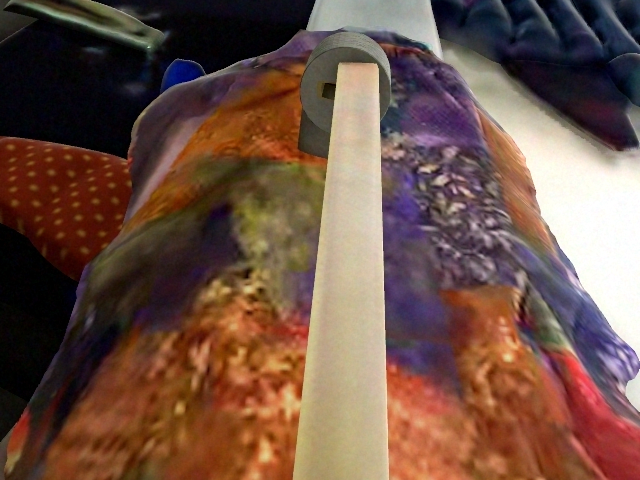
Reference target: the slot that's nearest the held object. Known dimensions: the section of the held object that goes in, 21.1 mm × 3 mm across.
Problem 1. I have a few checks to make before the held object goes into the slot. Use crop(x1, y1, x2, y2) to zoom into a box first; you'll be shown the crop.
crop(270, 0, 440, 170)
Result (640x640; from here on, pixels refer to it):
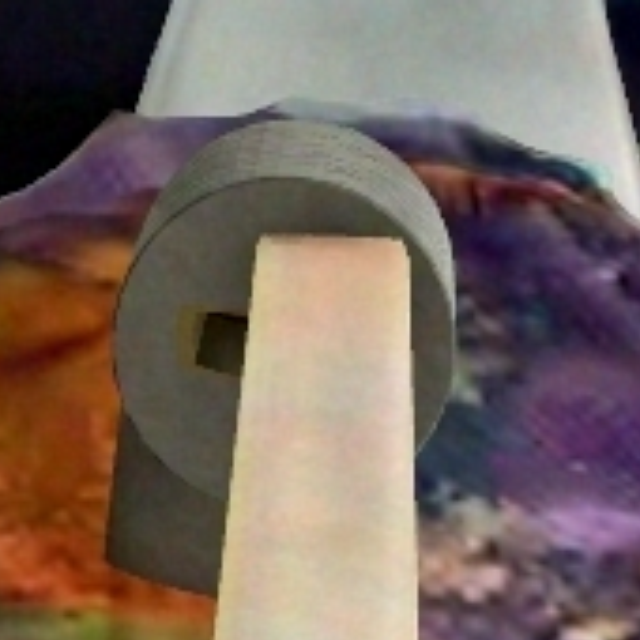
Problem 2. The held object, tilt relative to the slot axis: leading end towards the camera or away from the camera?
towards
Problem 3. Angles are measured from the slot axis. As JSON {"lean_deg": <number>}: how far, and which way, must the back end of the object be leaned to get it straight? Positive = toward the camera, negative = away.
{"lean_deg": 6}
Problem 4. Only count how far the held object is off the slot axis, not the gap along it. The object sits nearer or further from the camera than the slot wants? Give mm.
Nearer, 17.1 mm.
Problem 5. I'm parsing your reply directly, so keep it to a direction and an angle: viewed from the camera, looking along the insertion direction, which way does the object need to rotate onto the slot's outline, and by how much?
clockwise 7°
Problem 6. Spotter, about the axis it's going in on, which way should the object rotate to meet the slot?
Clockwise
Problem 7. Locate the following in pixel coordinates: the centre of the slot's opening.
(282, 353)
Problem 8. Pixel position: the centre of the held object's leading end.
(333, 243)
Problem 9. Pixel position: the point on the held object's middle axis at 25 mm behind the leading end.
(330, 319)
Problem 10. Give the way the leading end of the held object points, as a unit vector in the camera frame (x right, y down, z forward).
[0.07, -0.64, 0.77]
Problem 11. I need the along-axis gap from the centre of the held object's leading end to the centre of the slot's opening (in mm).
1.1
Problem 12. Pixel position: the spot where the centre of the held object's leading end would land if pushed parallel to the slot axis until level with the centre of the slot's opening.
(333, 241)
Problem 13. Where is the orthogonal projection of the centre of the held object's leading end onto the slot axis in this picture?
(282, 356)
